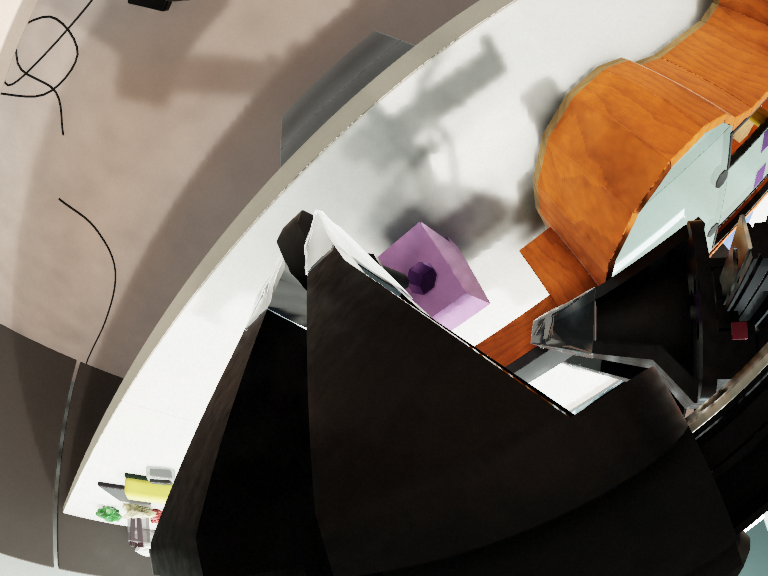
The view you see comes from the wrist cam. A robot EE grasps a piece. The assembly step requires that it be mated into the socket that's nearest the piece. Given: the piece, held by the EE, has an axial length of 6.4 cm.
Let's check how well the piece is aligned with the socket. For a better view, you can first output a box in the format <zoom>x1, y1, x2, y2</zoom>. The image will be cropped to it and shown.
<zoom>370, 230, 470, 330</zoom>
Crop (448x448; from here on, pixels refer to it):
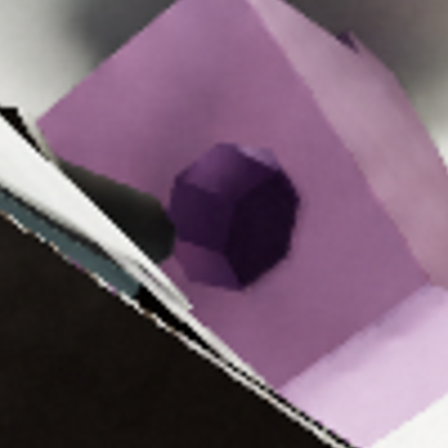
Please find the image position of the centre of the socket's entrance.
[229, 216]
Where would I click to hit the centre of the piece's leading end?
[151, 240]
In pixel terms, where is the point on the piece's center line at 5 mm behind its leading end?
[127, 232]
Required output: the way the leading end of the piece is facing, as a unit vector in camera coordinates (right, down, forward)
[0.45, 0.12, 0.89]
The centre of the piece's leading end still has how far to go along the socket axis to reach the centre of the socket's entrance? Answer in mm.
2 mm
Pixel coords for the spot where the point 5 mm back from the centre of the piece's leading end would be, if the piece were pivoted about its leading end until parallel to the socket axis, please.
[122, 231]
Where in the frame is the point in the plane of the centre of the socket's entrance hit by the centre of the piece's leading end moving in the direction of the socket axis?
[162, 244]
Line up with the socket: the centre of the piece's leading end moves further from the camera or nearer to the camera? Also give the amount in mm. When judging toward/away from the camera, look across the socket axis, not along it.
nearer, 5 mm
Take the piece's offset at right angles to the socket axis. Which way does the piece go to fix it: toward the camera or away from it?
Toward the camera, 5 mm.
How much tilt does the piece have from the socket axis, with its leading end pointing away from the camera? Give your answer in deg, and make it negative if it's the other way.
6
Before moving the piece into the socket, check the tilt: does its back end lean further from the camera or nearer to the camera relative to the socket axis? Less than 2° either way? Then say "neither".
nearer
